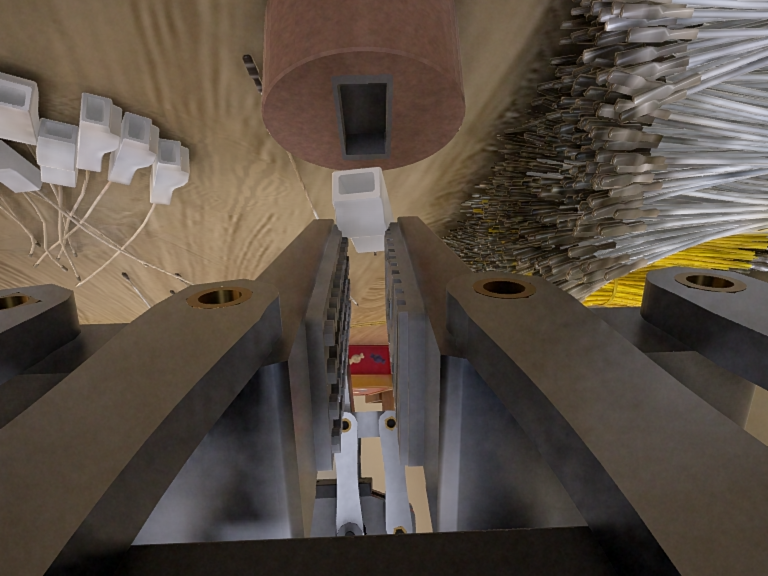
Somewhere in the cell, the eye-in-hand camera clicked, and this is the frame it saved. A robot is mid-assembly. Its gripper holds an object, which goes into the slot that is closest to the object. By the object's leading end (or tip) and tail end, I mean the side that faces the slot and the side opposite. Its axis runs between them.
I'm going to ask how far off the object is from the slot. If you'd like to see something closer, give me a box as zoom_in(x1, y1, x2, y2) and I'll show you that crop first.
zoom_in(200, 30, 480, 310)
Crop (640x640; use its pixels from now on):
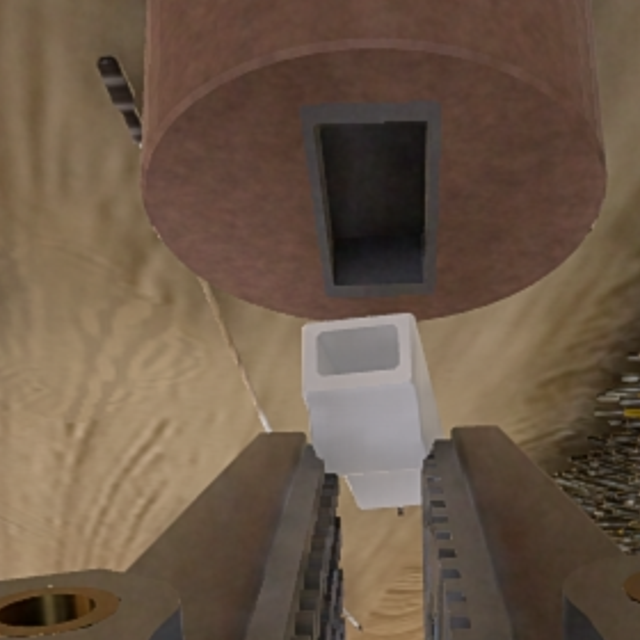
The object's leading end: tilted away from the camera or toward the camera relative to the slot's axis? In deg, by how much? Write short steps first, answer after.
If it were straight, the object would be seen about 64° from end-on
It's seen about 61° from end-on
Its tail end leans 64 - 61 = 3° toward the camera, so its leading end points away from the camera
Answer: Away, 3 degrees
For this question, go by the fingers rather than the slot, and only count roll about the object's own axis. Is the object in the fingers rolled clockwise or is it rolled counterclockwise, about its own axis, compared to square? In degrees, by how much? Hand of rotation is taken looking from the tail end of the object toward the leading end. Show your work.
Across its leading end, its midline runs from [332, 395] to [432, 385]
Square in the fingers, that would run from [331, 391] to [433, 389]
So it's rolled about 8° counterclockwise
Answer: Counterclockwise, 8 degrees
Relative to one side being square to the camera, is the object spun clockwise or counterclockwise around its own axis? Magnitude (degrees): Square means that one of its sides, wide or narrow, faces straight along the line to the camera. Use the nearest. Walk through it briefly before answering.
Across its leading end, its midline runs from [332, 395] to [432, 385]
Square to the camera, that would run from [331, 391] to [433, 389]
So it's rolled about 9° counterclockwise
Answer: Counterclockwise, 9 degrees
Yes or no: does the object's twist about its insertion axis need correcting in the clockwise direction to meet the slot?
Yes
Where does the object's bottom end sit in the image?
[382, 390]
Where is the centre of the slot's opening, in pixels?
[376, 213]
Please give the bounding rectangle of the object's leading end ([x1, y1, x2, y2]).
[300, 309, 447, 454]
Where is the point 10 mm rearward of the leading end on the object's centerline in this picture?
[384, 484]
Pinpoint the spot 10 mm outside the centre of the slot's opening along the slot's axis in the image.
[378, 301]
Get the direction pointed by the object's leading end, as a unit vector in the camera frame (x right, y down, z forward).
[-0.04, -0.95, 0.32]
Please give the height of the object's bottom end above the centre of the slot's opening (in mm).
19.5 mm
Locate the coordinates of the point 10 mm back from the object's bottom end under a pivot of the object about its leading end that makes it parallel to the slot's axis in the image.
[385, 486]
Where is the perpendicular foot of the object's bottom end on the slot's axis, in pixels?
[381, 388]
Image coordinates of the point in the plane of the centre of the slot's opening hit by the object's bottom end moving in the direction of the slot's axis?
[377, 215]
